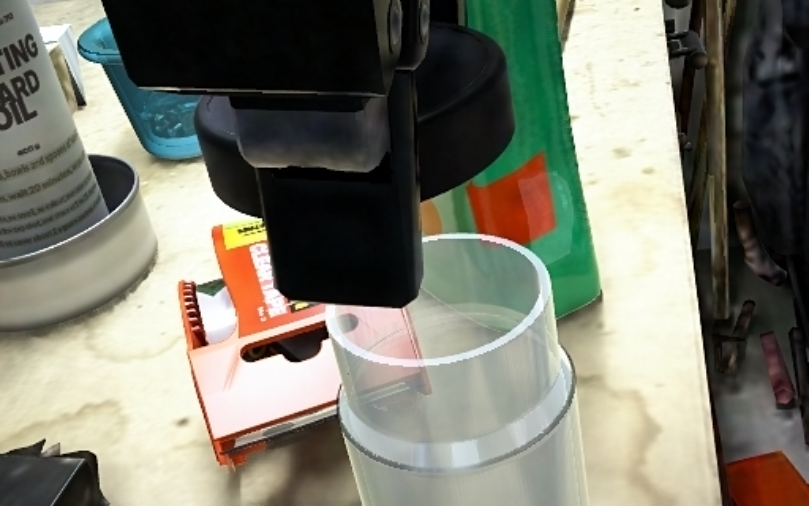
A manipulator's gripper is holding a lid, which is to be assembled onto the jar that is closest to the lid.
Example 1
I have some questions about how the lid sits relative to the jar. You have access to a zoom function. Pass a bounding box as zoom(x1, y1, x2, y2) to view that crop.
zoom(130, 0, 620, 490)
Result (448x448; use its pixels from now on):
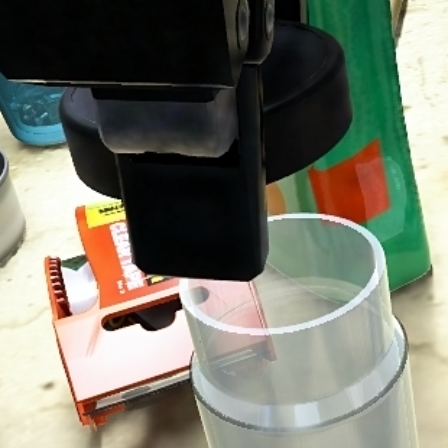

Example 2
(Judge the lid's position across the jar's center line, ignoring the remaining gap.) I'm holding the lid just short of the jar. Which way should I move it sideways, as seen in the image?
Right.

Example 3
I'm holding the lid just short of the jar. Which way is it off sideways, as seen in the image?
Left.

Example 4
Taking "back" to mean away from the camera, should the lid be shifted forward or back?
forward

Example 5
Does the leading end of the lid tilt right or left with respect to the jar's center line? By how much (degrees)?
0.0 deg

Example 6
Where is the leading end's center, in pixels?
[212, 133]

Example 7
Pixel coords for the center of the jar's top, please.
[280, 268]

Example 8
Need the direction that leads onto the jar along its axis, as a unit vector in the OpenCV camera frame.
[0.17, 0.84, 0.52]

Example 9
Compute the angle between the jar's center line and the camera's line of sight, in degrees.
56.0 deg

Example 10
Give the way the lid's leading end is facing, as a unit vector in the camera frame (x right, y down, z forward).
[0.18, 0.84, 0.51]

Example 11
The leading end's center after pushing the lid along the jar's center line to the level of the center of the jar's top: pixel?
[243, 271]

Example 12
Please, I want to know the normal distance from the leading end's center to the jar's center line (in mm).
7.5 mm
